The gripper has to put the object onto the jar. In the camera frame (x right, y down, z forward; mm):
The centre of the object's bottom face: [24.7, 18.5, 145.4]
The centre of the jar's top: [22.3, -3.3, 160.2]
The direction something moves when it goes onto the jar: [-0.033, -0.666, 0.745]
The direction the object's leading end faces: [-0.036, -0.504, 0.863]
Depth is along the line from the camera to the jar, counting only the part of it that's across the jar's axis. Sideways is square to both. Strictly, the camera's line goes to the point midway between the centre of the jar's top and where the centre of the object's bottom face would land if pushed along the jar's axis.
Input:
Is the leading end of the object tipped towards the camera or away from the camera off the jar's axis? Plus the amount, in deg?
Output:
11.1 degrees away
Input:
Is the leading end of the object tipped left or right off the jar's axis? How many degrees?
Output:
3.0 degrees left
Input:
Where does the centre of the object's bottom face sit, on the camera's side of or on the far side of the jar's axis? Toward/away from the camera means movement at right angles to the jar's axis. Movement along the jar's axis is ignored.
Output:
far side
